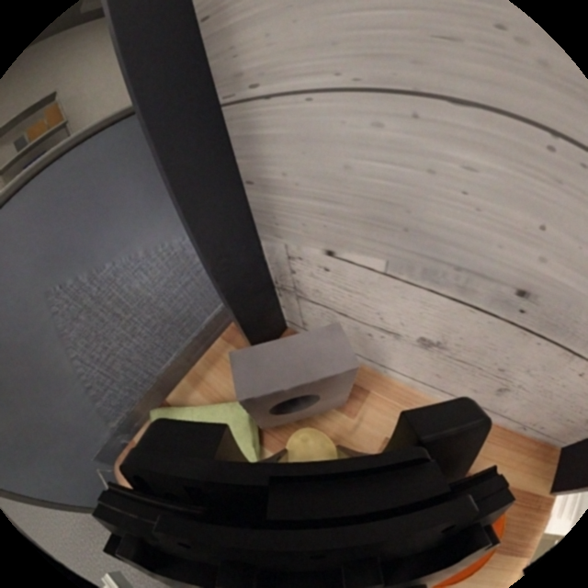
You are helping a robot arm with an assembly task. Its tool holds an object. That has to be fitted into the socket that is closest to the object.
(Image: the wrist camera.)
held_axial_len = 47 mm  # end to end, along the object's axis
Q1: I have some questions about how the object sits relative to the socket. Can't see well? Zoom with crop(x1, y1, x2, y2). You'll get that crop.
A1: crop(240, 370, 350, 480)
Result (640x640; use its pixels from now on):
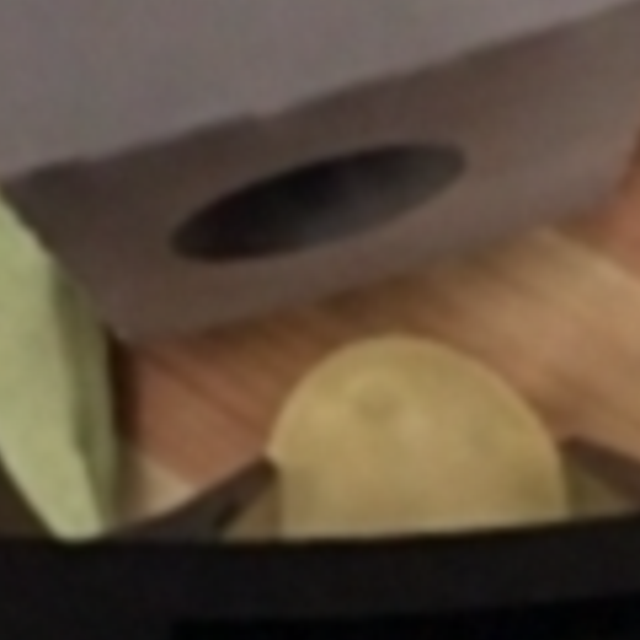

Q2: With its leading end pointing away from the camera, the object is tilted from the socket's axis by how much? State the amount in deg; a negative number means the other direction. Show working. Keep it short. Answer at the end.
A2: If it were straight, the object would be seen about 78° from end-on
It's seen about 85° from end-on
Its back end leans 85 - 78 = 7° away from the camera, so its leading end points toward the camera
Answer: -7
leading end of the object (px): (360, 342)
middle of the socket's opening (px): (320, 207)
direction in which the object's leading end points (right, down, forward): [-0.29, -0.77, 0.57]

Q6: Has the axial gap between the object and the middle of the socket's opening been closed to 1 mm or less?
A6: no
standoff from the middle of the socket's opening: 17.5 mm
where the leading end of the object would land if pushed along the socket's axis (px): (315, 201)
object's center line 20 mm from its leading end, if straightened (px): (415, 509)
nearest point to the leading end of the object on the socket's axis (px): (364, 346)
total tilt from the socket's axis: 6 deg
